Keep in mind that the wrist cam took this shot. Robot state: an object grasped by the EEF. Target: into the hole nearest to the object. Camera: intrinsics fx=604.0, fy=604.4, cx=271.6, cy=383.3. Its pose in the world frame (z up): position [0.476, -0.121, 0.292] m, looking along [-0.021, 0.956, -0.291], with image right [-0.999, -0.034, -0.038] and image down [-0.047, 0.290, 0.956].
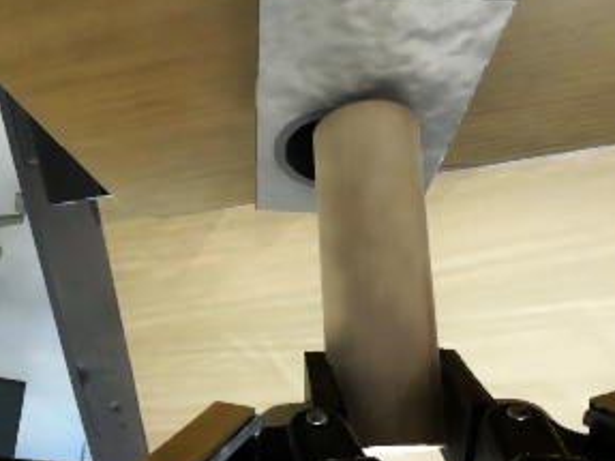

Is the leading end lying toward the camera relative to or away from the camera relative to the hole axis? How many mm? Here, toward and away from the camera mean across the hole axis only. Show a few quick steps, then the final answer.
Leading end at (365, 131), hole at (335, 152)
Gap along the axis ≈ 3.1 mm
Pushed straight in, it lands at (364, 122)
Its miss has a component of 28.5 px toward the camera
Scale that way ≈ 2.31 px/mm
Offset = 28.5 / 2.31 = 12.3 mm
Final answer: toward, 12.3 mm
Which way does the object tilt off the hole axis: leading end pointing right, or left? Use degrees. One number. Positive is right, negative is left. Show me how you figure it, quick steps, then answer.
Leading end at (365, 131)
50 mm back along its center line: (377, 300)
If it were straight, that would be at (366, 292)
The difference has a component of 11.8 px right
At about 3.85 px/mm, that's 11.8 / 3.85 = 3.1 mm
Its rear end leans asin(3.1 / 50) = 4° that way, so its leading end points left
Final answer: -4
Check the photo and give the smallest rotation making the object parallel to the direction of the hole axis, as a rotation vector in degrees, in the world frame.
[6, 5, 0]
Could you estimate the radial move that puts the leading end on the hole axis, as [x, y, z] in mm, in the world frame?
[6.6, 13.6, 0.0]
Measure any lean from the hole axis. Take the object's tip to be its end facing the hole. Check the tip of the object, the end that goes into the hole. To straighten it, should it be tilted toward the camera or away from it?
Away from it
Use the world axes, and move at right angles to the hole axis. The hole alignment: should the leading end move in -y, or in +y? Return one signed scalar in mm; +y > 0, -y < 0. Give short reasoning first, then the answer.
Move right ≈ -8.7 mm, along [-0.99, -0.15, 0.00]
Move away from the camera ≈ 12.4 mm, along [-0.15, 0.99, 0.00]
y: -8.7 × -0.15 + 12.4 × 0.99 = 13.6 mm
Final answer: 13.6
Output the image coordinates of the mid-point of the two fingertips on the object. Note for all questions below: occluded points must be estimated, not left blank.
(375, 381)
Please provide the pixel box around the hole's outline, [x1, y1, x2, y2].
[285, 116, 386, 183]
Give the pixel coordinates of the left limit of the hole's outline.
(285, 154)
